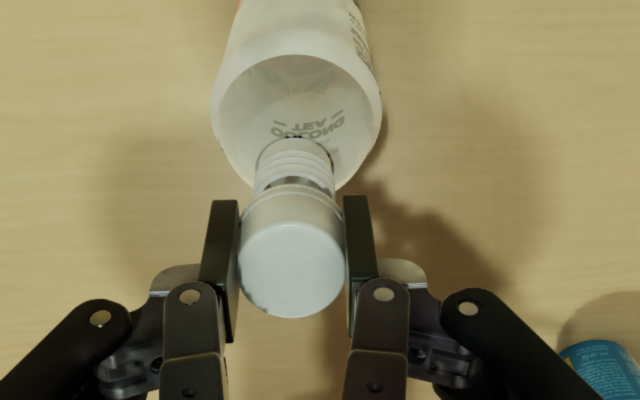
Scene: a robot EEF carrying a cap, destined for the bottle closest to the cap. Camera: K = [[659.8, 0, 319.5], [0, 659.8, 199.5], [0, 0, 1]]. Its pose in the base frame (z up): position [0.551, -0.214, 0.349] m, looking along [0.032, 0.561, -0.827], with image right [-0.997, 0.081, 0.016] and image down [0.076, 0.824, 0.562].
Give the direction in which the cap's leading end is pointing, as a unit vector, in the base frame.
[0.02, 0.20, -0.98]

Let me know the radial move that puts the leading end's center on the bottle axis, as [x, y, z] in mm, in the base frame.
[0.0, -0.1, 0.0]

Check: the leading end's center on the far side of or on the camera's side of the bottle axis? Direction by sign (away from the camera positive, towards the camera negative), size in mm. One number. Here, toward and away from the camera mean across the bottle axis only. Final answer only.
0

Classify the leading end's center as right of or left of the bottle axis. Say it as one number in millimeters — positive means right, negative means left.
0

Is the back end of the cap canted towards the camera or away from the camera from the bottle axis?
Towards

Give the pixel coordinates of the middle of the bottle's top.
[293, 204]

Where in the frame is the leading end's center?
[292, 234]

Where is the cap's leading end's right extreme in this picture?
[347, 236]

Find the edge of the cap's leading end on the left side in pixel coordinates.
[237, 232]

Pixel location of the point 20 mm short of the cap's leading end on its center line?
[291, 266]

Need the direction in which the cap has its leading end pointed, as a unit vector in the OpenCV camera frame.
[-0.02, -0.39, 0.92]

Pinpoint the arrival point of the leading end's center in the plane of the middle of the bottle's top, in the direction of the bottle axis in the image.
[293, 205]

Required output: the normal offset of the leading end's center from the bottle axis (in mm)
0 mm
